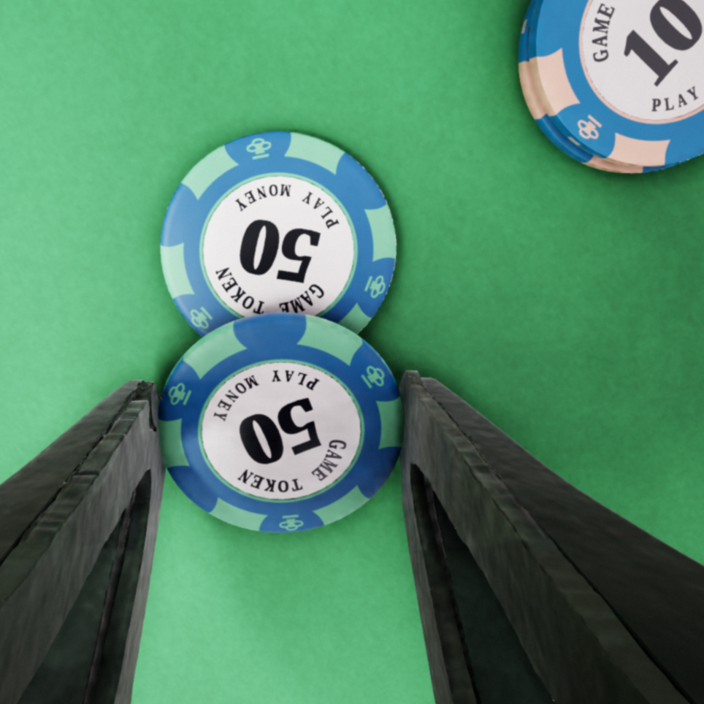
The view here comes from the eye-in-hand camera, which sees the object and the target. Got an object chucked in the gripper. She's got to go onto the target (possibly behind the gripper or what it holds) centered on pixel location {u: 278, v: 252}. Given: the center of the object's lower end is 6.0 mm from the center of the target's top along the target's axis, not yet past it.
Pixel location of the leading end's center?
(281, 421)
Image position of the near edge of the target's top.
(276, 130)
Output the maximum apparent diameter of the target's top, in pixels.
238 px
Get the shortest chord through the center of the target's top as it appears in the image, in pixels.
232 px
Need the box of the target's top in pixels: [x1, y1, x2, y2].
[159, 132, 396, 365]
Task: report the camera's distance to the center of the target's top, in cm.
9.5 cm
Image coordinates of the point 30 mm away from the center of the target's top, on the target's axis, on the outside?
(279, 298)
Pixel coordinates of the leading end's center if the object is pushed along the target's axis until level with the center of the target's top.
(280, 405)
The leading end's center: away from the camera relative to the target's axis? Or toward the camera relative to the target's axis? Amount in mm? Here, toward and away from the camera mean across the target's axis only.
away, 27.2 mm
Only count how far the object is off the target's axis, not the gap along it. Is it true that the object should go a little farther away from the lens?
No
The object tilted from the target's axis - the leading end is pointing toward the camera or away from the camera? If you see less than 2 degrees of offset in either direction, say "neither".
toward
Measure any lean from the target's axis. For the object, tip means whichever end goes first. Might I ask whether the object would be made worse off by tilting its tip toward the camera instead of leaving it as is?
Yes
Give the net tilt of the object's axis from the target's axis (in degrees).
8 degrees
